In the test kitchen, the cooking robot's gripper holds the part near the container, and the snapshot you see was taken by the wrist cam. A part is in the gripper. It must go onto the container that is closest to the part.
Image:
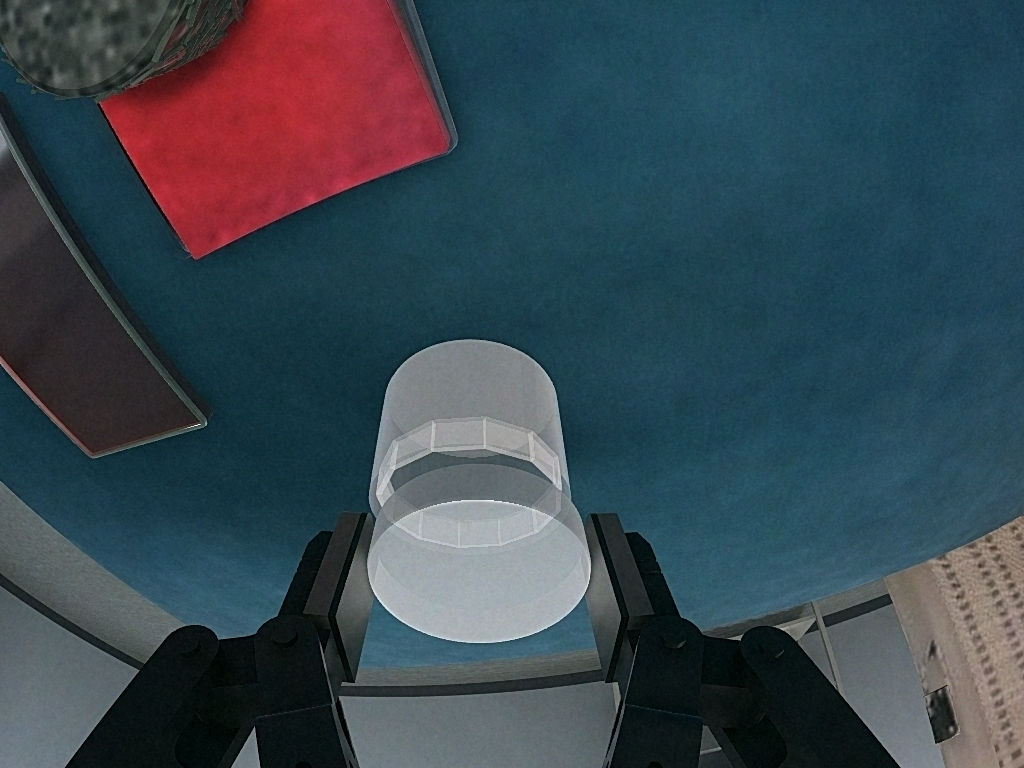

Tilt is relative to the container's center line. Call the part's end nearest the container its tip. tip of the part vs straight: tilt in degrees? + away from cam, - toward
+16°
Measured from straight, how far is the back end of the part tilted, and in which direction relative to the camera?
16°, toward the camera
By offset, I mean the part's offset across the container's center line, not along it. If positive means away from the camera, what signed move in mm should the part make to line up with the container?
-7.0 mm
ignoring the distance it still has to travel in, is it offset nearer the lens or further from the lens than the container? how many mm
further from the lens, 7.0 mm
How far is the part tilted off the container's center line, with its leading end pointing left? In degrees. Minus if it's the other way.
-1
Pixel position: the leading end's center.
[479, 547]
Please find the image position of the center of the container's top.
[469, 503]
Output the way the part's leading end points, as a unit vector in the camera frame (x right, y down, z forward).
[-0.05, -0.47, 0.88]
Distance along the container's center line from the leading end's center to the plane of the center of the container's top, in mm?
8.9 mm
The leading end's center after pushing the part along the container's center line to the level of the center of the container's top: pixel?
[478, 518]
